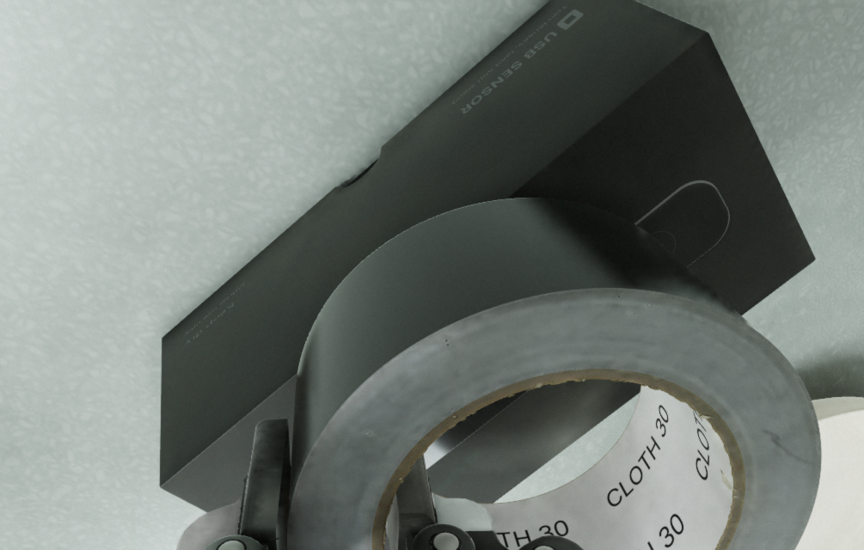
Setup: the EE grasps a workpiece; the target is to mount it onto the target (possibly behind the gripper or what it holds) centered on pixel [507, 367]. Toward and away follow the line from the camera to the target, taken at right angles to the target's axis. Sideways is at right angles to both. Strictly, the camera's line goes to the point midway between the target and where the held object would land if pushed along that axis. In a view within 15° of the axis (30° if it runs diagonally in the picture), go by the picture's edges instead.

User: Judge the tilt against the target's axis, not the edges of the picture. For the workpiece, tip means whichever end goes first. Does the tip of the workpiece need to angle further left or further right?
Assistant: Further left
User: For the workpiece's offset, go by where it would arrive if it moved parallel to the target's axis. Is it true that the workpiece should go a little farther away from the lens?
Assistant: Yes
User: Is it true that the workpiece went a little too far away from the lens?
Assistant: No
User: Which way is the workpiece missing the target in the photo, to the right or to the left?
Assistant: It's missing it to the left.
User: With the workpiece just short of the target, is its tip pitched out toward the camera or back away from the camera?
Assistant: Back away from the camera
